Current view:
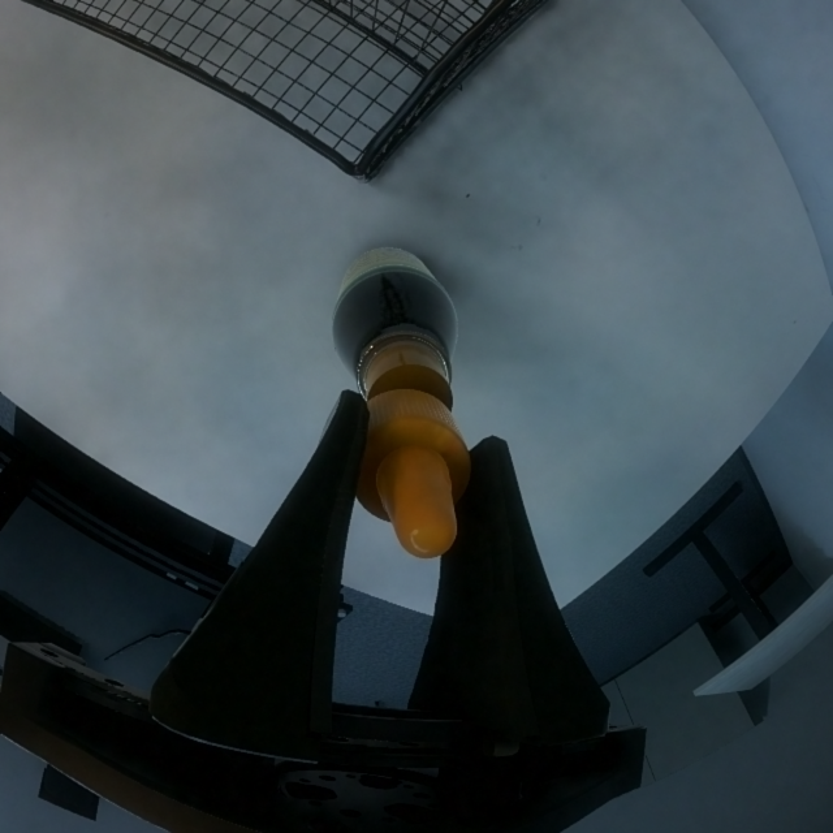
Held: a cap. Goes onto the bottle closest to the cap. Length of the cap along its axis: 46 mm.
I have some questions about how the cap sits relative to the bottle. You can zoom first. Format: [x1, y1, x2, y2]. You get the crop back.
[240, 270, 590, 620]
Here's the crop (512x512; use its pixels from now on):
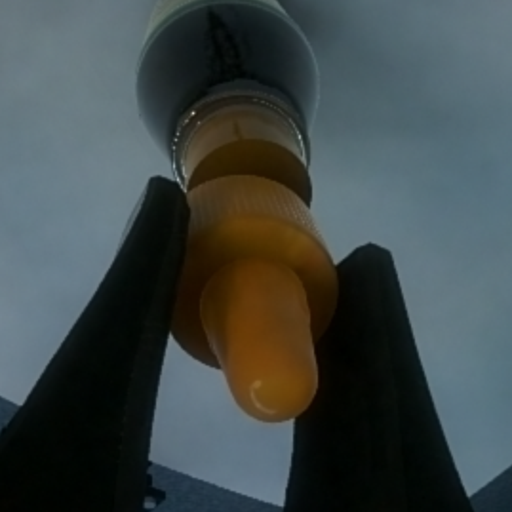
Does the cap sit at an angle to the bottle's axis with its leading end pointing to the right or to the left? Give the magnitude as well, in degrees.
3° left
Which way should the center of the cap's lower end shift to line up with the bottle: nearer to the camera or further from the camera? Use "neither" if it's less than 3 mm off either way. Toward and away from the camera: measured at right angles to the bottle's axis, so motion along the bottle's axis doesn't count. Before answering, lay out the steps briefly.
Leading end at [238, 251], bottle at [249, 197]
Gap along the axis ≈ 8.0 mm
Pushed straight on, it lands at [235, 230]
Its miss has a component of 29.4 px further from the camera
Scale that way ≈ 4.31 px/mm
Offset = 29.4 / 4.31 = 6.8 mm
So: Nearer
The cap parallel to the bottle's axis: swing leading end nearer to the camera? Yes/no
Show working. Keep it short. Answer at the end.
Leading end at [238, 251]
30 mm back along its center line: [261, 336]
If it were straight, that would be at [254, 360]
The difference has a component of 20.8 px nearer to the camera
At about 4.82 px/mm, that's 20.8 / 4.82 = 4.3 mm
Its back end leans asin(4.3 / 30) = 8° that way, so its leading end points further from the camera
So: Yes
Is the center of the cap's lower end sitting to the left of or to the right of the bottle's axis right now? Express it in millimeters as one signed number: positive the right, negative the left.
-3.9
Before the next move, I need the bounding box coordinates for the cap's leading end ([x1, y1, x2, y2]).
[156, 173, 318, 321]
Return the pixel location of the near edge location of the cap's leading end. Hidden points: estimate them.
[223, 175]
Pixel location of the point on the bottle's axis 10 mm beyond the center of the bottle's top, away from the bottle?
[254, 223]
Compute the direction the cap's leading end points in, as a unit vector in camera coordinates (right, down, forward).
[-0.14, -0.36, 0.92]
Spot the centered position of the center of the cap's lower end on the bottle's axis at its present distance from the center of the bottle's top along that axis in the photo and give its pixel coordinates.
[253, 218]
